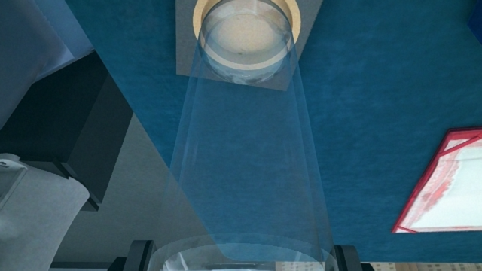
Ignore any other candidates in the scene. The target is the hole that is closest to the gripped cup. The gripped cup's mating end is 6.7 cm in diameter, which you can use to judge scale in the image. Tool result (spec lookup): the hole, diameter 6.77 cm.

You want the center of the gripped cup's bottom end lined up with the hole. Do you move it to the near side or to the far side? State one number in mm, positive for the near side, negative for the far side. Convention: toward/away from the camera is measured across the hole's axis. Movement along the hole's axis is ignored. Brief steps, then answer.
Leading end at (245, 39), hole at (246, 28)
Gap along the axis ≈ 9.8 mm
Pushed straight in, it lands at (246, 31)
Its miss has a component of 3.5 px to the far side
Scale that way ≈ 1.19 px/mm
Offset = 3.5 / 1.19 = 2.9 mm
=> 2.9
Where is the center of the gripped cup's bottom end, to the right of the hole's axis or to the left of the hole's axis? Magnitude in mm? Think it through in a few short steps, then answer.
Leading end at (245, 39), hole at (246, 28)
Gap along the axis ≈ 9.8 mm
Pushed straight in, it lands at (246, 31)
Its miss has a component of 0.1 px left
Scale that way ≈ 1.34 px/mm
Offset = 0.1 / 1.34 = 0.1 mm
=> Left, 0.1 mm
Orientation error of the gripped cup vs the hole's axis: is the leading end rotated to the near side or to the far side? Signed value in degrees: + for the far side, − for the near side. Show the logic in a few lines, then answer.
If it were straight, the gripped cup would be seen about 35° from end-on
It's seen about 30° from end-on
Its tail end leans 35 - 30 = 5° to the near side, so its leading end points to the far side
=> 5
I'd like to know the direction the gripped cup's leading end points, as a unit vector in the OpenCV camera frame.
[0.02, -0.74, 0.67]
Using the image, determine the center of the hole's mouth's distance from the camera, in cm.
23.4 cm
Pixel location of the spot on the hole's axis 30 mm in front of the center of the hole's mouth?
(245, 53)
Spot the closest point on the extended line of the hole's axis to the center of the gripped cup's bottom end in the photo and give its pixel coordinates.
(246, 36)
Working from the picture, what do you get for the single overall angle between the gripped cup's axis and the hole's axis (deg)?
5°
